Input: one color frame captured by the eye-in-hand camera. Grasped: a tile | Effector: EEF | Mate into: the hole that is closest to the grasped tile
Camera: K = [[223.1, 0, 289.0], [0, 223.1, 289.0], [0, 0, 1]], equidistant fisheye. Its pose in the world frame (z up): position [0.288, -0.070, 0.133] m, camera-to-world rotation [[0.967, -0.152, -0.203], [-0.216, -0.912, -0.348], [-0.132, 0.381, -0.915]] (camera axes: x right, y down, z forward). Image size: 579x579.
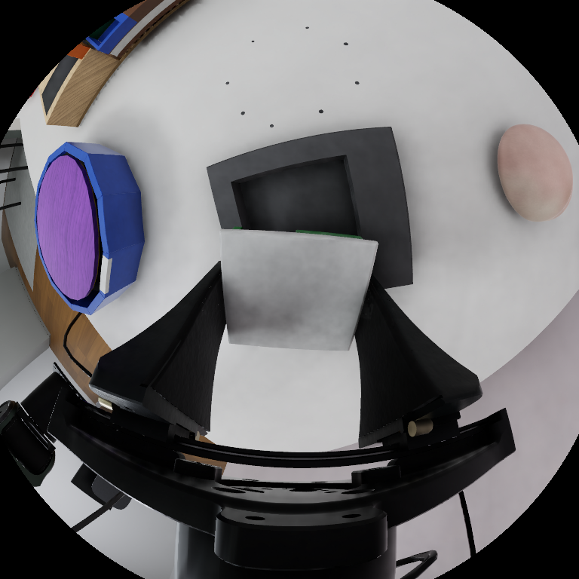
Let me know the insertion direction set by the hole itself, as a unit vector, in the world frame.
[0.00, 0.00, -1.00]

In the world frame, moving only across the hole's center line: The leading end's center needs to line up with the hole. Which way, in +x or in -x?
+x

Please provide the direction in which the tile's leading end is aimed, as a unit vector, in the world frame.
[-0.09, 0.14, -0.99]

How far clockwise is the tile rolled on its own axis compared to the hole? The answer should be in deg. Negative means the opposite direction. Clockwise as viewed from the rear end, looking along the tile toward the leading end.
17

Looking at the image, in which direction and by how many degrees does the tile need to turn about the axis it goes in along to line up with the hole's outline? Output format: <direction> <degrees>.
counterclockwise 17

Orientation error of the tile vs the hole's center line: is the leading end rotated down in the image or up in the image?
up

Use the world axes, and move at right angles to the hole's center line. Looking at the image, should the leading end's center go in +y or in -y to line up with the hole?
+y

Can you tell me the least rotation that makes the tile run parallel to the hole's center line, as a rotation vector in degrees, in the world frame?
[-8, -5, 0]

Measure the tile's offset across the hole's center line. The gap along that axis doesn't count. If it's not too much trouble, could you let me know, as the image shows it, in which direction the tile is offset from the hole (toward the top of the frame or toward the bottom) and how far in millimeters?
Toward the bottom of the frame, 30 mm

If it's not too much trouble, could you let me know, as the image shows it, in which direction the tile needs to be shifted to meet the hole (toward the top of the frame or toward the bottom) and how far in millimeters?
Toward the top of the frame, 30 mm

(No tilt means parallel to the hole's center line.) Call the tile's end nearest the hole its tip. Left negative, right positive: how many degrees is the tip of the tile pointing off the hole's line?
-7°

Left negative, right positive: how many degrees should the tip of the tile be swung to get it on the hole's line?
7°

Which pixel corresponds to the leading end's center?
[294, 276]

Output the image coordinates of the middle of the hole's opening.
[296, 211]

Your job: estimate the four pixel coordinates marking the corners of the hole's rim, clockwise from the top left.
[230, 181], [346, 154], [363, 248], [252, 267]

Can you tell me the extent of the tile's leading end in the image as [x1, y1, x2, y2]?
[234, 226, 360, 318]

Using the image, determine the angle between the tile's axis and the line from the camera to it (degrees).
26

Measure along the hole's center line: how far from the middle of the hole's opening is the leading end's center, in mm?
Hard to tell from nearly end-on: about 2 to 15 mm. A look from the side would settle it.

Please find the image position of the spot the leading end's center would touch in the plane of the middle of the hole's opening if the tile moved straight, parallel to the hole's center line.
[296, 270]

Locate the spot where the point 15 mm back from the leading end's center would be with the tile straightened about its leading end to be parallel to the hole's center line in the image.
[290, 287]
